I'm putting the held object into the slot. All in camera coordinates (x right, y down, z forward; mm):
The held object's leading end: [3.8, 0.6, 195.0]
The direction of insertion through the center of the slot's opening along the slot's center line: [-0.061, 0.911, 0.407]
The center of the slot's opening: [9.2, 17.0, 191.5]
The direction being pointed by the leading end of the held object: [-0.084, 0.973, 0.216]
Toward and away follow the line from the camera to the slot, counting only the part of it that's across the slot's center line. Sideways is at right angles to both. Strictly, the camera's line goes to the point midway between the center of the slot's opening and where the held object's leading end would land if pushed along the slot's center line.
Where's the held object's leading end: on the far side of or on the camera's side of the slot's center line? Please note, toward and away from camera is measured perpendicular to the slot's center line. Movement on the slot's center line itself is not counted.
Far side

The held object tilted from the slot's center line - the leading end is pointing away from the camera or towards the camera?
Towards

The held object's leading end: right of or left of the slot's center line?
Left
